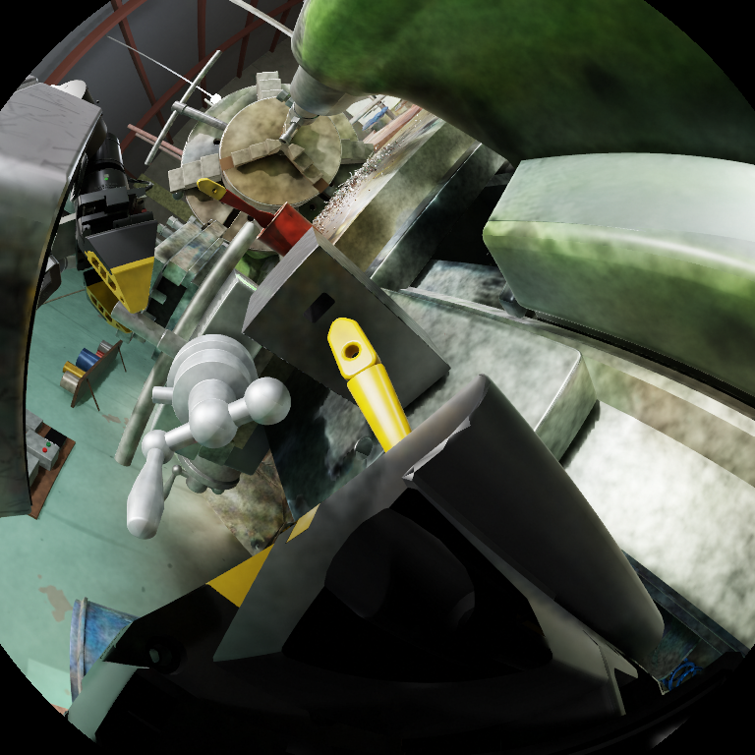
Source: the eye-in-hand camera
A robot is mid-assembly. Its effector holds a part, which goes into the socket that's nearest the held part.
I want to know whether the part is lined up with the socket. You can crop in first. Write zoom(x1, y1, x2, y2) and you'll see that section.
zoom(220, 250, 450, 480)
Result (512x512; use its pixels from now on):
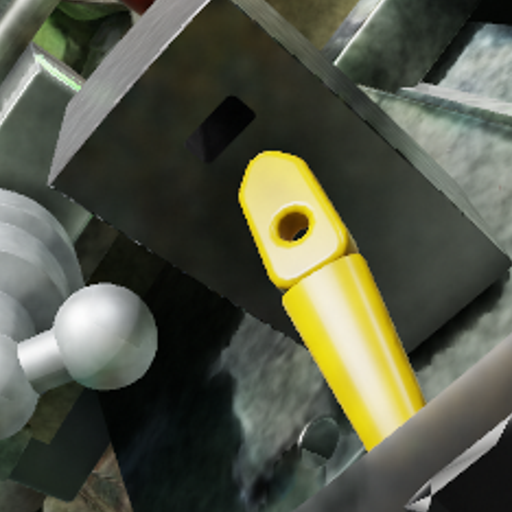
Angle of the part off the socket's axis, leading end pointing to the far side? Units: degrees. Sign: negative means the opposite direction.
-17.5
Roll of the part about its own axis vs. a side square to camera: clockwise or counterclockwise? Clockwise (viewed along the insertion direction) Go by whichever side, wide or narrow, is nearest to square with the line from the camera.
counterclockwise
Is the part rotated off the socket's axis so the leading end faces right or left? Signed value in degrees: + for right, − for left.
-7.9
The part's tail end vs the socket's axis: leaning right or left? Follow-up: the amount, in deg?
7.9 degrees right
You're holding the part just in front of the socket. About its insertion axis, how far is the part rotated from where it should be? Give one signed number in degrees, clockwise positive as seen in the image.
+15.6°
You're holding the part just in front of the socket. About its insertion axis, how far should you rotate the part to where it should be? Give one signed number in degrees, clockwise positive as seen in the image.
-15.6°
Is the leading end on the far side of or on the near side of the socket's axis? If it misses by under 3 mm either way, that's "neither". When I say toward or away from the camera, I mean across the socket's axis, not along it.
neither
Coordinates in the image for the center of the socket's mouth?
x=219, y=129
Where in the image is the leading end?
x=264, y=162
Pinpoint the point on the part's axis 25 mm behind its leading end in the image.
x=318, y=271
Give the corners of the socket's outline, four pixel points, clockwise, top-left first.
x=231, y=92, x=258, y=114, x=209, y=165, x=181, y=145
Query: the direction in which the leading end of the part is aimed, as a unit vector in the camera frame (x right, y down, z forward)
[-0.40, -0.76, 0.51]
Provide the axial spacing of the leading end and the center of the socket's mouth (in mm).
18.5
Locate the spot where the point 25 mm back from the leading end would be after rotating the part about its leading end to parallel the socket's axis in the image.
x=289, y=243
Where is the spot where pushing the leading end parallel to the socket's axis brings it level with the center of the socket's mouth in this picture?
x=251, y=119
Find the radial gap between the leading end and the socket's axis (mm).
6.6
